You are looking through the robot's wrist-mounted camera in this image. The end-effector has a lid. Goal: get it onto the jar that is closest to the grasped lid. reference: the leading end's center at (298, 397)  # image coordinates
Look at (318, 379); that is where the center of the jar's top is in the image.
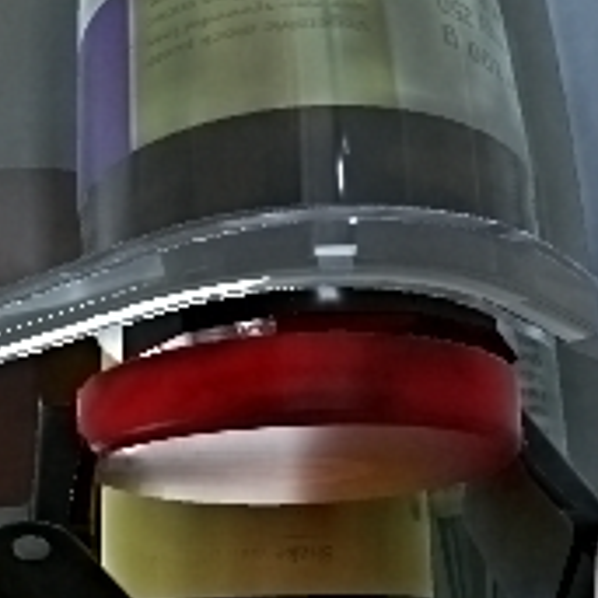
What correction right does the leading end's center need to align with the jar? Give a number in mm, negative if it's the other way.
3.1

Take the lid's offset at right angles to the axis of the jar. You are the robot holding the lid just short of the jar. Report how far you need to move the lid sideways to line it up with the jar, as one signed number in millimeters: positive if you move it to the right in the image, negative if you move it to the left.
+3.1 mm

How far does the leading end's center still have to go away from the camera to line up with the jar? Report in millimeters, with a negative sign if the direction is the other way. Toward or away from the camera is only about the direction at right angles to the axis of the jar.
-3.2

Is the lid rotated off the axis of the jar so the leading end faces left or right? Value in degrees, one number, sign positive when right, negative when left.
1

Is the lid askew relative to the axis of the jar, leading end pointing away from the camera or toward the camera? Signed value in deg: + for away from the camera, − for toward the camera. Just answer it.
0

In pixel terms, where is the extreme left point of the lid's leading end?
(82, 406)

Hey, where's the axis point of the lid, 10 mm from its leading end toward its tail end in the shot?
(300, 465)

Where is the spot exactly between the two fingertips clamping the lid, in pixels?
(275, 450)

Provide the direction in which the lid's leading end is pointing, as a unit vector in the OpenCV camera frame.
[0.02, -0.95, 0.30]

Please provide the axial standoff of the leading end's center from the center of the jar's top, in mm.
1.7 mm

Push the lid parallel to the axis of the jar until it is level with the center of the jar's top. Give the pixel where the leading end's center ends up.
(297, 386)
